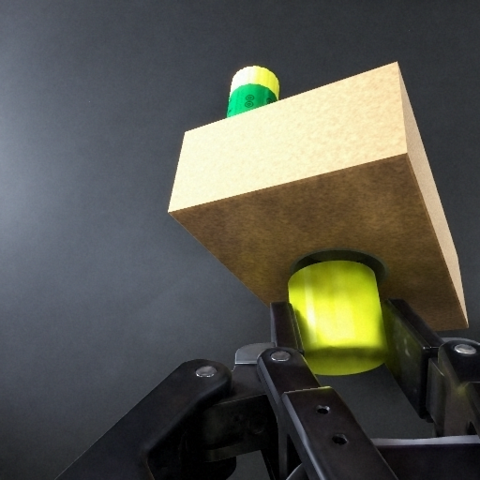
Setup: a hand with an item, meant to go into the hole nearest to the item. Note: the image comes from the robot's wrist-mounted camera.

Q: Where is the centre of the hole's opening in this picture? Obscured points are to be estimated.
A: (338, 273)
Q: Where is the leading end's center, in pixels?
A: (331, 281)
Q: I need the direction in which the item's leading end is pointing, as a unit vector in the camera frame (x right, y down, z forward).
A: [-0.02, -0.84, 0.54]
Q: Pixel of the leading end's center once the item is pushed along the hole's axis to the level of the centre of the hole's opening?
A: (331, 276)
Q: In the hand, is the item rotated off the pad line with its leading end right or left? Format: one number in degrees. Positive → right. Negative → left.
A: 0
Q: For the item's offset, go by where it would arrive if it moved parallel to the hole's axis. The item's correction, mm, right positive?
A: 2.6 mm
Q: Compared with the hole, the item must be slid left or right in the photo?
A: Right
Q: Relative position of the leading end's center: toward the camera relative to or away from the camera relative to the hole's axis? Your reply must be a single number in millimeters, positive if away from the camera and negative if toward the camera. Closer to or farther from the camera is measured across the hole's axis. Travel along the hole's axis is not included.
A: 2.1
